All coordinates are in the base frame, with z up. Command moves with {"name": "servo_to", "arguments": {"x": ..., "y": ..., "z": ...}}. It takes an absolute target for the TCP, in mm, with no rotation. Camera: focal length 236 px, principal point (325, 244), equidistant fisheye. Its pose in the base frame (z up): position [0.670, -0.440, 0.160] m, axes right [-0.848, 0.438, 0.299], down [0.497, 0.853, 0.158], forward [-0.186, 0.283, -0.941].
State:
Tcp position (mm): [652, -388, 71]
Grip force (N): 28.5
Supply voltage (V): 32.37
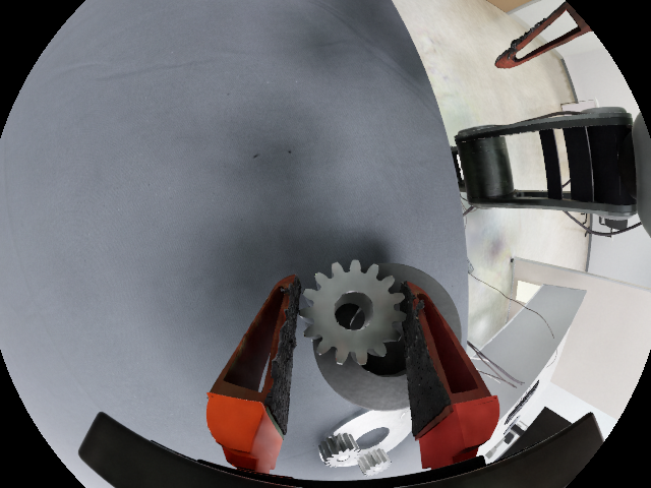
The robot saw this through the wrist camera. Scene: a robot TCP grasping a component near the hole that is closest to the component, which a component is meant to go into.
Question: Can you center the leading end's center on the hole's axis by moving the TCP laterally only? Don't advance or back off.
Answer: {"name": "servo_to", "arguments": {"x": 639, "y": -374, "z": 84}}
